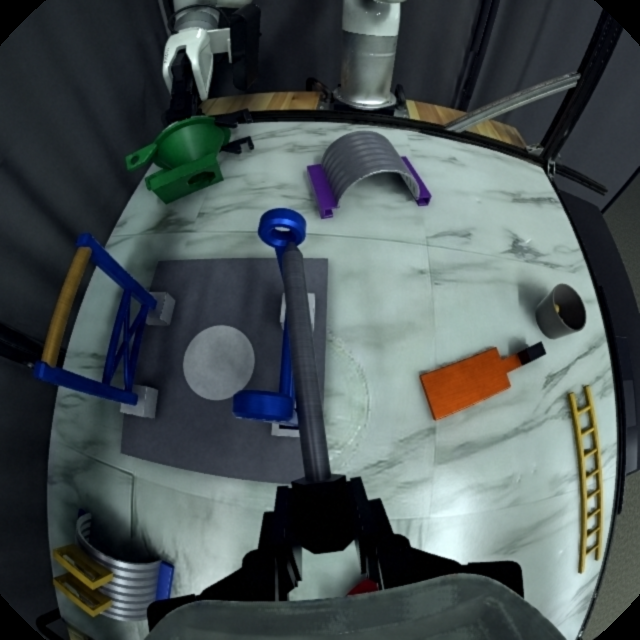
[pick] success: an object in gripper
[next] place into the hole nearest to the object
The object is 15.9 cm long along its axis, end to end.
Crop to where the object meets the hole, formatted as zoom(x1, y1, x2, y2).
zoom(220, 210, 320, 310)
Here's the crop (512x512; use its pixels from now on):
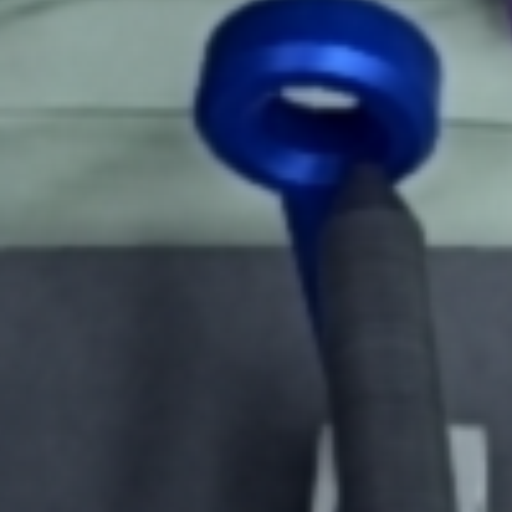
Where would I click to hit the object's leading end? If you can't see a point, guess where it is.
[363, 171]
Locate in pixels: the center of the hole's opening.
[313, 138]
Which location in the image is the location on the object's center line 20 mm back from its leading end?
[378, 322]
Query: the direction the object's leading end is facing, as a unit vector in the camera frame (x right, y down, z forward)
[-0.13, -0.93, 0.35]
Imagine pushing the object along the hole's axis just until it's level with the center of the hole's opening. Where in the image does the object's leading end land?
[365, 153]
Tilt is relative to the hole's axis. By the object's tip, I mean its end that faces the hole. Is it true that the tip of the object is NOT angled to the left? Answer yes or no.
no
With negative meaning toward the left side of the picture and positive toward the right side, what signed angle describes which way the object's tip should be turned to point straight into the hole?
+9°
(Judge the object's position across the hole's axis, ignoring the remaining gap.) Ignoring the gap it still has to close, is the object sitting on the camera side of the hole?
No
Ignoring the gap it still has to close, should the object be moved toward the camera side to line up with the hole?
Yes
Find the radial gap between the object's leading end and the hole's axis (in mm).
6.3
